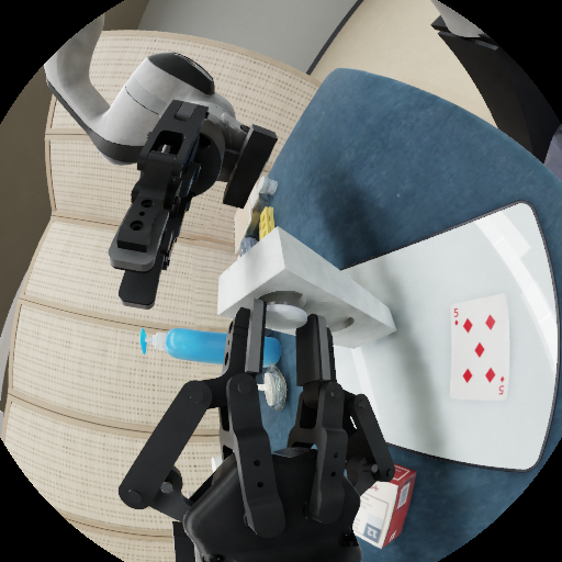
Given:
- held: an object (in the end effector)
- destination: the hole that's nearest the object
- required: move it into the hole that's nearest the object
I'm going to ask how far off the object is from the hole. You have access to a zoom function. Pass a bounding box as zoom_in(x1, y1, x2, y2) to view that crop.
zoom_in(210, 260, 320, 370)
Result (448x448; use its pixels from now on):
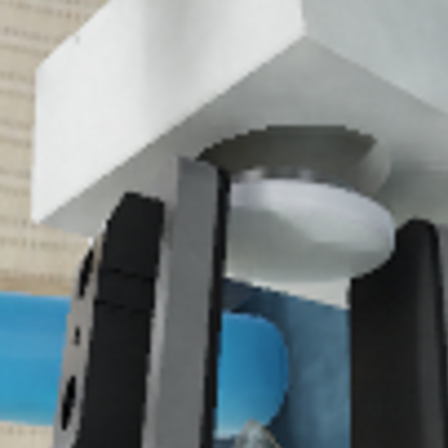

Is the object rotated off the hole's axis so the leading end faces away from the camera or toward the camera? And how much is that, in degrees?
Toward, 4 deg

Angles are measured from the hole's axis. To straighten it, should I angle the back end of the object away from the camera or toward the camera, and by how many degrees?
Toward the camera, 4 degrees

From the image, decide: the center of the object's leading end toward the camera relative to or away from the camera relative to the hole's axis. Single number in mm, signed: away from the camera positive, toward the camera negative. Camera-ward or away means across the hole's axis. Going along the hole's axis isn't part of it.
-1.6

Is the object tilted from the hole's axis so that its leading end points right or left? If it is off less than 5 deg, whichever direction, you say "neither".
Right

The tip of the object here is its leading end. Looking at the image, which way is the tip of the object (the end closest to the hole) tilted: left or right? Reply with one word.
right

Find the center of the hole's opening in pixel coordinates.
(285, 181)

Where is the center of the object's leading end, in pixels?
(288, 196)

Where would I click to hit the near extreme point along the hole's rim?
(277, 125)

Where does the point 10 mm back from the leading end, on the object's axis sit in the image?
(284, 264)

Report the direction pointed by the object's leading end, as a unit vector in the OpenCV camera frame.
[0.05, -0.86, 0.50]

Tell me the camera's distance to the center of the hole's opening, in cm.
12.9 cm

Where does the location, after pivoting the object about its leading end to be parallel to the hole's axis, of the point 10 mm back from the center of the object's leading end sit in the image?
(297, 261)

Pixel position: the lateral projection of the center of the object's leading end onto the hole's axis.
(288, 201)

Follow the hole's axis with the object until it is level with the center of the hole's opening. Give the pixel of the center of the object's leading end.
(285, 175)

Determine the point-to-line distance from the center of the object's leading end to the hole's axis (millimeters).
1.6 mm
